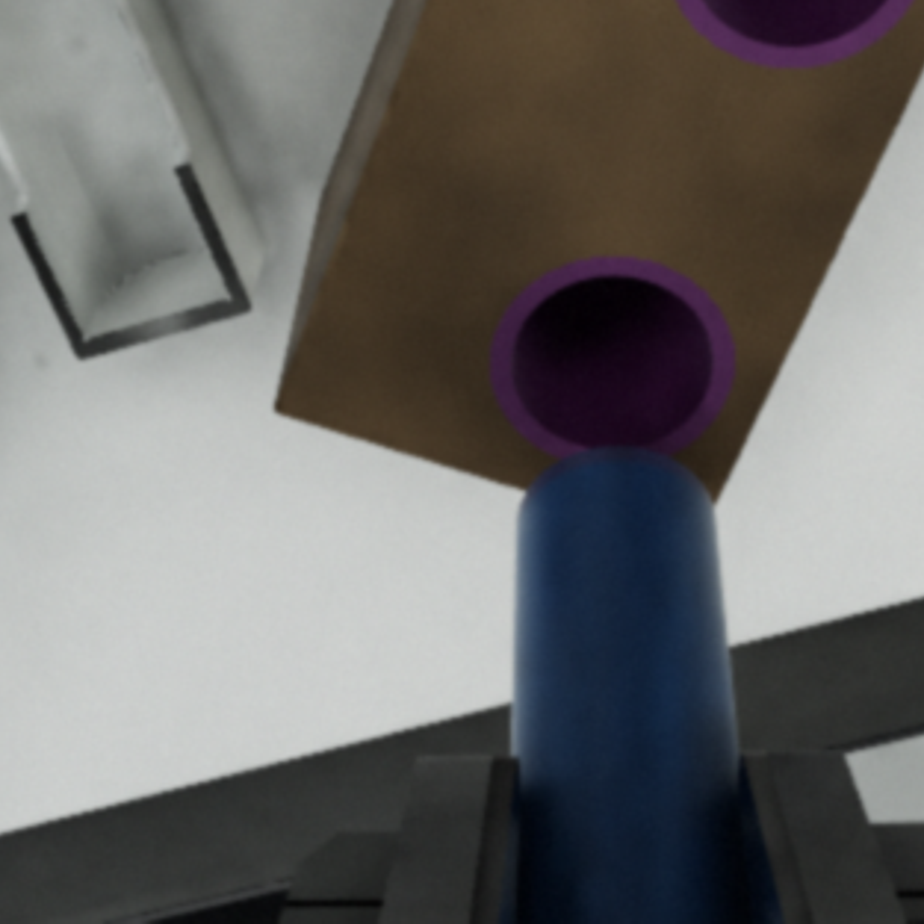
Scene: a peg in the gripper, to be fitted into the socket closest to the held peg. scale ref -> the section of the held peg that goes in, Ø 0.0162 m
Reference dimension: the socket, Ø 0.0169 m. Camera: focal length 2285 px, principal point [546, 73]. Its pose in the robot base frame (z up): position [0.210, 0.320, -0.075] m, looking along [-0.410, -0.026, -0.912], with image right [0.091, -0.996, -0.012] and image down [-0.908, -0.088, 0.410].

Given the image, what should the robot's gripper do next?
Tilt the peg's back end 4° to the near side, pivoting on its leading end. Move the peg 7.5 mm to the near side. Then push it straight in.

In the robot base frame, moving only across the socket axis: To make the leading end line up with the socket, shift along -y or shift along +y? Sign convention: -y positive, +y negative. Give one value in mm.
-0.9

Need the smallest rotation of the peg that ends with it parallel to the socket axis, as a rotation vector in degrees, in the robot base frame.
[-1, 4, 0]

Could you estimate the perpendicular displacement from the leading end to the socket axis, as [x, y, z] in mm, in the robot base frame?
[7.5, 0.9, 0.0]

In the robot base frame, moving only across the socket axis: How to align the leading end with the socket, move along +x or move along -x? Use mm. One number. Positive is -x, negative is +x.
-7.5
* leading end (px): [615, 522]
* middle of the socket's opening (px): [612, 364]
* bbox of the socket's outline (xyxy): [512, 276, 712, 449]
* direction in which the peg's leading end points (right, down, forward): [0.00, -0.47, 0.88]
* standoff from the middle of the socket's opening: 11.7 mm
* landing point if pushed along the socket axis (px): [613, 440]
